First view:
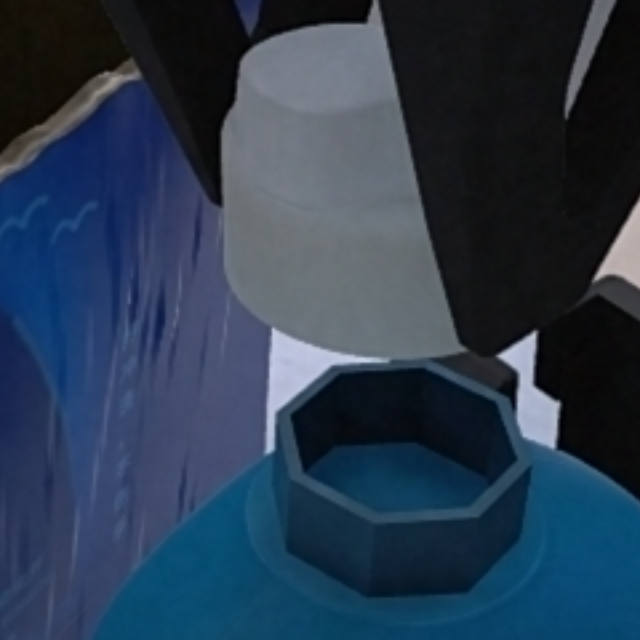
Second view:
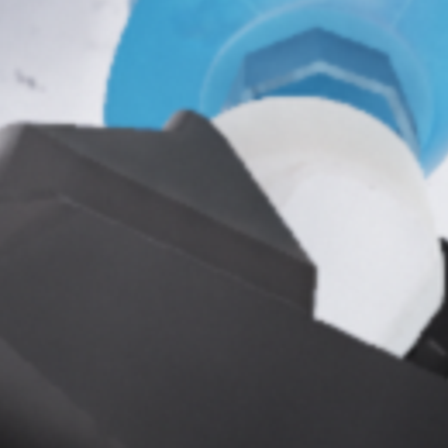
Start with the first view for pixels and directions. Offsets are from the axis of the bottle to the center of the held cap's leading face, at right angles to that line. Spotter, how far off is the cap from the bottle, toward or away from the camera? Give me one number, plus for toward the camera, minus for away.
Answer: -3.1 mm

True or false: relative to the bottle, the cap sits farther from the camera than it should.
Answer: True

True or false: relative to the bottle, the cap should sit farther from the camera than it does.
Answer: False

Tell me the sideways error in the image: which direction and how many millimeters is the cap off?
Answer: Left, 3.3 mm
